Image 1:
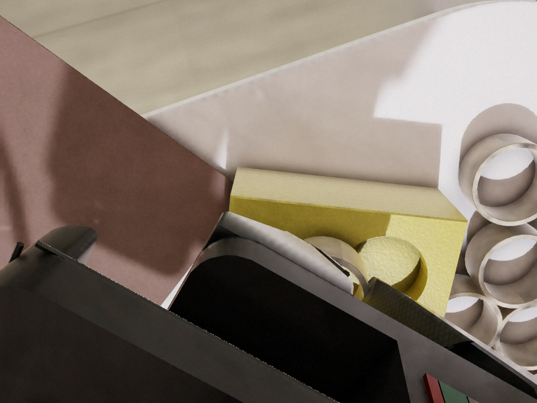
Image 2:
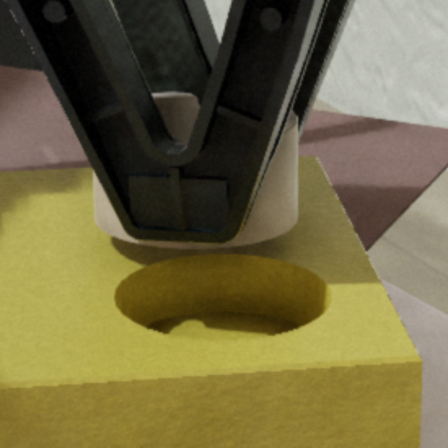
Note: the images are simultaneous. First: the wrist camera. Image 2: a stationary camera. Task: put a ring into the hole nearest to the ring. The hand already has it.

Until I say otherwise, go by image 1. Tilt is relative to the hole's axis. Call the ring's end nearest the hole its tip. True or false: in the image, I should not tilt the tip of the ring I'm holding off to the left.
False
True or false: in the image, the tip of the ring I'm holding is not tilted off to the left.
True
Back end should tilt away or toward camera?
away
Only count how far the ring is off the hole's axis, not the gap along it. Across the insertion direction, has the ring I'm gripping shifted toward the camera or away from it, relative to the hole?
It has shifted toward the camera.
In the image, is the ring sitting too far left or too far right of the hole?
Left
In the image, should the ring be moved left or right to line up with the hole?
Right
